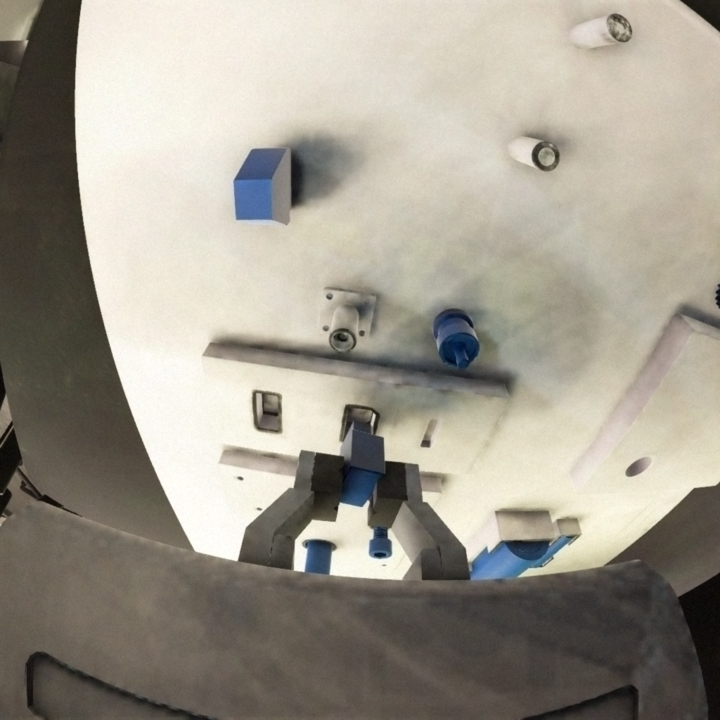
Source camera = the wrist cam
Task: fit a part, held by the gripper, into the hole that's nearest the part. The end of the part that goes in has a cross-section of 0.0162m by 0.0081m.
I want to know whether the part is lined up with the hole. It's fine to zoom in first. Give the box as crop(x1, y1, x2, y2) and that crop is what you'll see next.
crop(290, 400, 430, 540)
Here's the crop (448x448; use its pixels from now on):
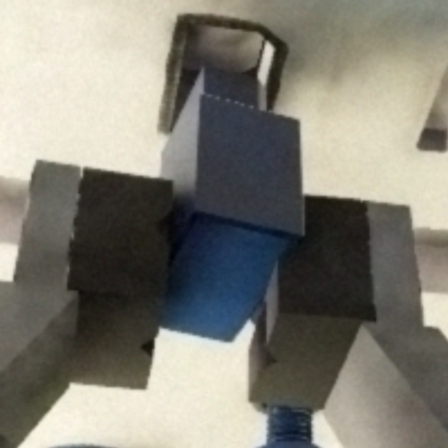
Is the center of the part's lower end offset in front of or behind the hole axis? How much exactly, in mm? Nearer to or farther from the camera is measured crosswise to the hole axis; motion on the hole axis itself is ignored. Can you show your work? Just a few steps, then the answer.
Leading end at (214,118), hole at (221,86)
Gap along the axis ≈ 6.0 mm
Pushed straight in, it lands at (216,82)
Its miss has a component of 3.5 px toward the viewer
Scale that way ≈ 5.5 px/mm
Offset = 3.5 / 5.5 = 0.6 mm
Final answer: In front, 0.6 mm
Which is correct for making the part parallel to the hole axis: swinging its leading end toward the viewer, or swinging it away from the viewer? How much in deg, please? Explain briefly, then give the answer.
If it were straight, the part would be seen about 49° from end-on
It's seen about 46° from end-on
Its tail end leans 49 - 46 = 3° toward the viewer, so its leading end points away from the viewer
Final answer: Toward, 3°
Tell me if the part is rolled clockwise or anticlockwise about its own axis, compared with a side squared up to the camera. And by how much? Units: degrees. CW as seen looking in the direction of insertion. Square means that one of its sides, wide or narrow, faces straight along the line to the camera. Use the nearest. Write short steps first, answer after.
Across its leading end, its midline runs from (182,110) to (246,127)
Square to the camera, that would run from (180,117) to (248,119)
So it's rolled about 18° clockwise
Final answer: Clockwise, 18°
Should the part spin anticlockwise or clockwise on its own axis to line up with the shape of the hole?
Anticlockwise
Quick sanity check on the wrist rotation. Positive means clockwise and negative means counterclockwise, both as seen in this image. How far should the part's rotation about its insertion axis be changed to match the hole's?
-12°
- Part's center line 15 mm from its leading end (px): (210,215)
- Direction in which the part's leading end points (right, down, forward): [0.02, -0.56, 0.83]
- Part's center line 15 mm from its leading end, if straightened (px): (207,219)
